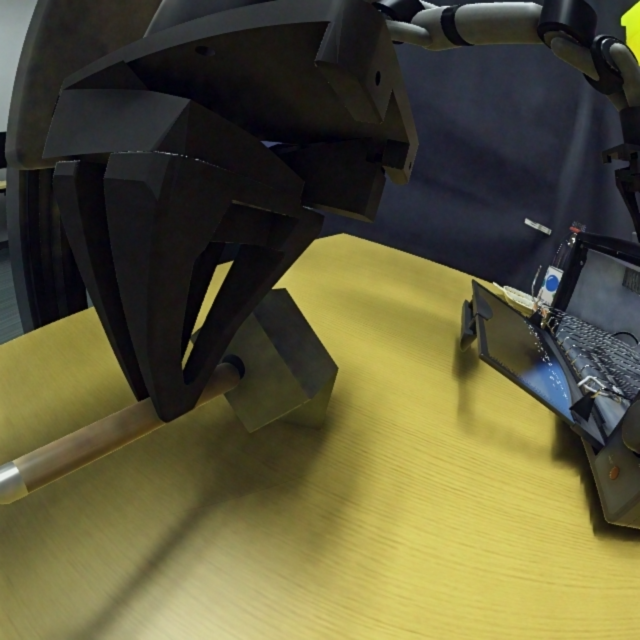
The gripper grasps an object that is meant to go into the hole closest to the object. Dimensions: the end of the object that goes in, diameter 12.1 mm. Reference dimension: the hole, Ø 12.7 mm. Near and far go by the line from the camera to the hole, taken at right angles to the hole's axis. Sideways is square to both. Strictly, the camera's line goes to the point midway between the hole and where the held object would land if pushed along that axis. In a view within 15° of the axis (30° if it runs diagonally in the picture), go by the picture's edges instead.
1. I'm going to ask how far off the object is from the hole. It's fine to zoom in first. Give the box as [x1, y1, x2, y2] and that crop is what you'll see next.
[170, 320, 270, 420]
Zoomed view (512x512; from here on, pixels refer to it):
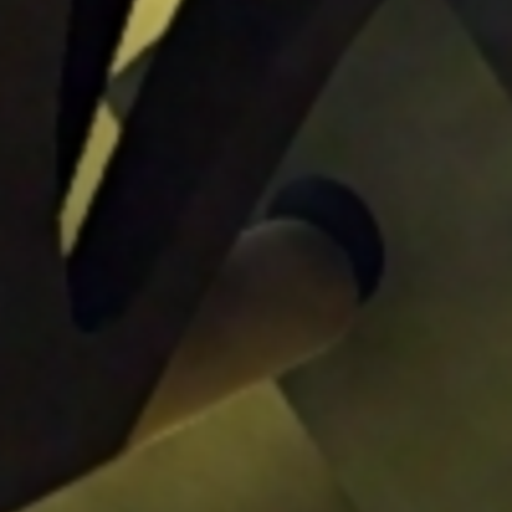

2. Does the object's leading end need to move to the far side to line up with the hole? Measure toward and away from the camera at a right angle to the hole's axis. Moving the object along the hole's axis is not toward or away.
no

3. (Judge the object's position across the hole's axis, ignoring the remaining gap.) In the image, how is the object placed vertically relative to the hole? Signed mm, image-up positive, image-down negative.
-2 mm

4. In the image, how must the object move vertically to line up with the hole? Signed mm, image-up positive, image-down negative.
+2 mm

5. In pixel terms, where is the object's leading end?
(309, 278)

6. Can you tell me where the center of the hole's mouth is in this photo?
(322, 245)

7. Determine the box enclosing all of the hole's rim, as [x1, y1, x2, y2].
[263, 175, 384, 313]

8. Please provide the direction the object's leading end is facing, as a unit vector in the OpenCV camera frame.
[0.31, -0.13, 0.94]

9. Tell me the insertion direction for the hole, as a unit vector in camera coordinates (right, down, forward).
[0.29, -0.13, 0.95]

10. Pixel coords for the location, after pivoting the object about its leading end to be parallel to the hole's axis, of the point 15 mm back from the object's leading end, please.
(211, 329)

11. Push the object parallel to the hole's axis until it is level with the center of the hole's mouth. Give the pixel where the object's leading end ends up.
(323, 271)
